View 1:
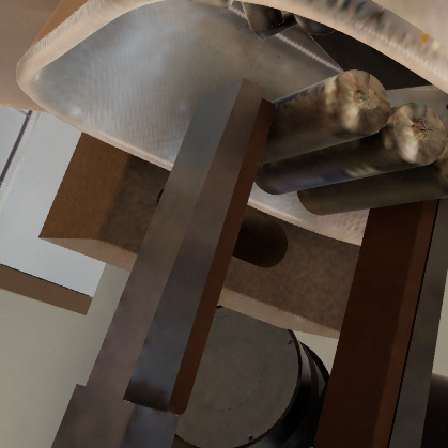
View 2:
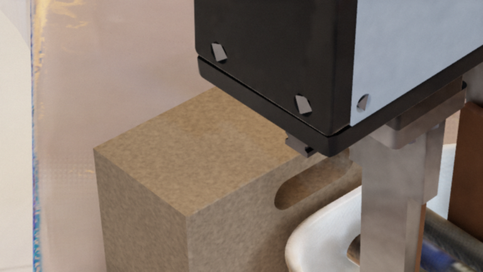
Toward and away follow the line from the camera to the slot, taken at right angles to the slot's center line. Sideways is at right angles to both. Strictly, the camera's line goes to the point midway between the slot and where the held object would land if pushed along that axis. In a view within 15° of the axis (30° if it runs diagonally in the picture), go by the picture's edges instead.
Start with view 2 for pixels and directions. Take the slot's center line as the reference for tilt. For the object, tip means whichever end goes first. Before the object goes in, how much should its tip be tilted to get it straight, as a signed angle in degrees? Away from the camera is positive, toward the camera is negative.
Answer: +4°
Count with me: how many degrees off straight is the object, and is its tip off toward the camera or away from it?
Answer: 4 degrees, toward the camera.
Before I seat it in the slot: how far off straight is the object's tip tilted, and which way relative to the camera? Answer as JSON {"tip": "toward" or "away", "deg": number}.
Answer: {"tip": "toward", "deg": 4}
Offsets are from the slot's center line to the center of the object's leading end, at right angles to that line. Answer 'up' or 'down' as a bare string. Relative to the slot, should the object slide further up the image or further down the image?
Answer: up
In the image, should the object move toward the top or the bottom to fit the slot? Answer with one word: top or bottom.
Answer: top
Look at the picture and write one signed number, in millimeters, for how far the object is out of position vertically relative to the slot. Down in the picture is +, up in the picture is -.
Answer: +1.6 mm
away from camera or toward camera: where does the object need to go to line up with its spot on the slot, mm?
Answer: toward camera, 10.3 mm
